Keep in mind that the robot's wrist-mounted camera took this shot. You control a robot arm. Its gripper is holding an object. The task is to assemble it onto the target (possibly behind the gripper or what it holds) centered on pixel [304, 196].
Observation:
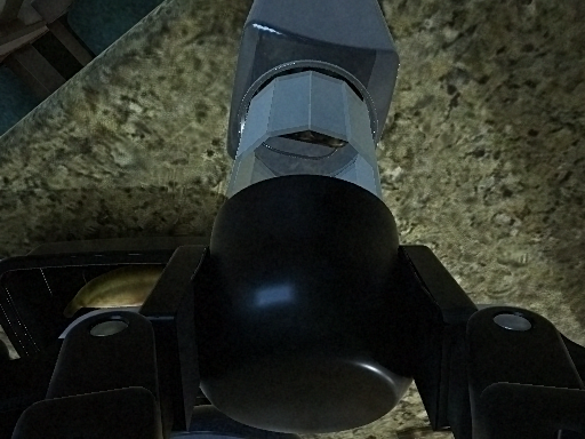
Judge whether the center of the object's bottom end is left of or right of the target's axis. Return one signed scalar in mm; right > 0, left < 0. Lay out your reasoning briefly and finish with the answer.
Leading end at (304, 241), target at (304, 196)
Gap along the axis ≈ 10.5 mm
Pushed straight on, it lands at (305, 216)
Its miss has a component of 1.0 px right
Scale that way ≈ 3.77 px/mm
Offset = 1.0 / 3.77 = 0.3 mm
So: 0.3
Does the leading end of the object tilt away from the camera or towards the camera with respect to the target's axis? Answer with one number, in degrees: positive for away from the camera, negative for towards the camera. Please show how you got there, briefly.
If it were straight, the object would be seen about 39° from end-on
It's seen about 51° from end-on
Its back end leans 51 - 39 = 12° away from the camera, so its leading end points towards the camera
So: -12
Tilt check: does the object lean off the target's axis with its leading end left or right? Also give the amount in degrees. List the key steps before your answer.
Leading end at (304, 241)
30 mm back along its center line: (303, 350)
If it were straight, that would be at (301, 333)
The difference has a component of 2.1 px right
At about 4.79 px/mm, that's 2.1 / 4.79 = 0.4 mm
Its back end leans asin(0.4 / 30) = 1° that way, so its leading end points left
So: Left, 1 degree
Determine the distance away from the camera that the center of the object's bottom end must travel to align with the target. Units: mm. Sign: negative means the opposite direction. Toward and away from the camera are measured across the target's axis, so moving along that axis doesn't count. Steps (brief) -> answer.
Leading end at (304, 241), target at (304, 196)
Gap along the axis ≈ 10.5 mm
Pushed straight on, it lands at (305, 216)
Its miss has a component of 20.5 px away from the camera
Scale that way ≈ 3.1 px/mm
Offset = 20.5 / 3.1 = 6.6 mm
So: -6.6
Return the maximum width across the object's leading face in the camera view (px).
185 px
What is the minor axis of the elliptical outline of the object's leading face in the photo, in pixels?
117 px
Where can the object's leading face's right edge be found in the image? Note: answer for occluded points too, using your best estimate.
(396, 243)
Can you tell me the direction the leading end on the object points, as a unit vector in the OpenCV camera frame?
[0.02, -0.75, 0.66]
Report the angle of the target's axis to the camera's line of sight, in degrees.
34 degrees
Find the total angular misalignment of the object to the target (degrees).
12 degrees
